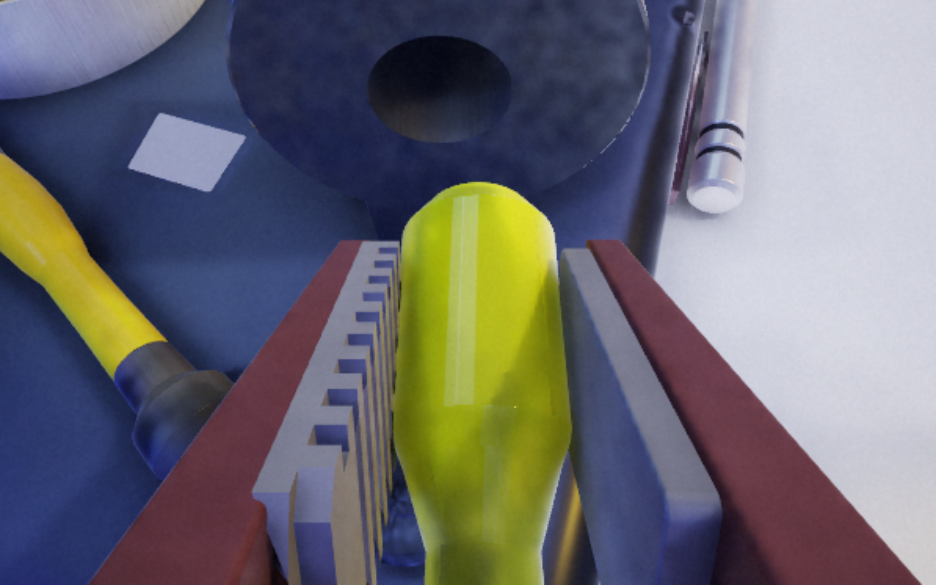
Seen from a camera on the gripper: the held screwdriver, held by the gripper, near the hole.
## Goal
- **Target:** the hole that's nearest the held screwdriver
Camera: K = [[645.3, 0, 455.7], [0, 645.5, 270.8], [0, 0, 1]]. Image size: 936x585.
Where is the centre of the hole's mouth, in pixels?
(440, 94)

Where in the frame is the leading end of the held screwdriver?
(477, 214)

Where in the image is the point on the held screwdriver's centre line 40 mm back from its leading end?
(485, 551)

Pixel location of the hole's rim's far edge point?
(442, 143)

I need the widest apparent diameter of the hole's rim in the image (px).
146 px

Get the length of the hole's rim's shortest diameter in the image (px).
107 px

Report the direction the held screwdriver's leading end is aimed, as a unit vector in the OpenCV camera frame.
[0.00, -0.84, 0.54]

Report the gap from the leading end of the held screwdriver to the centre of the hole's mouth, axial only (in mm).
21 mm

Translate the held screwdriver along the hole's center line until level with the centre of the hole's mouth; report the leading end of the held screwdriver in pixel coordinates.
(472, 93)

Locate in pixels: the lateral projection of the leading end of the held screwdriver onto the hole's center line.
(440, 215)

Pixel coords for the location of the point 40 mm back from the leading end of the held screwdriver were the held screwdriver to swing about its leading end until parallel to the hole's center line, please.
(490, 554)

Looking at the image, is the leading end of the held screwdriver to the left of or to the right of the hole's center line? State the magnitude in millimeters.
right, 5 mm

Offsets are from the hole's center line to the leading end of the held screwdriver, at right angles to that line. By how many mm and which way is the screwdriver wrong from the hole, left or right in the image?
5 mm right

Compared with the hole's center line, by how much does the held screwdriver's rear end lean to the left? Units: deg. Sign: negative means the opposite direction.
1

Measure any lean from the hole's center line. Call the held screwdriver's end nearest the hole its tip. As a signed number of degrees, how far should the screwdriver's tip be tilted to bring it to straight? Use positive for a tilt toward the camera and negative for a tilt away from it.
+3°
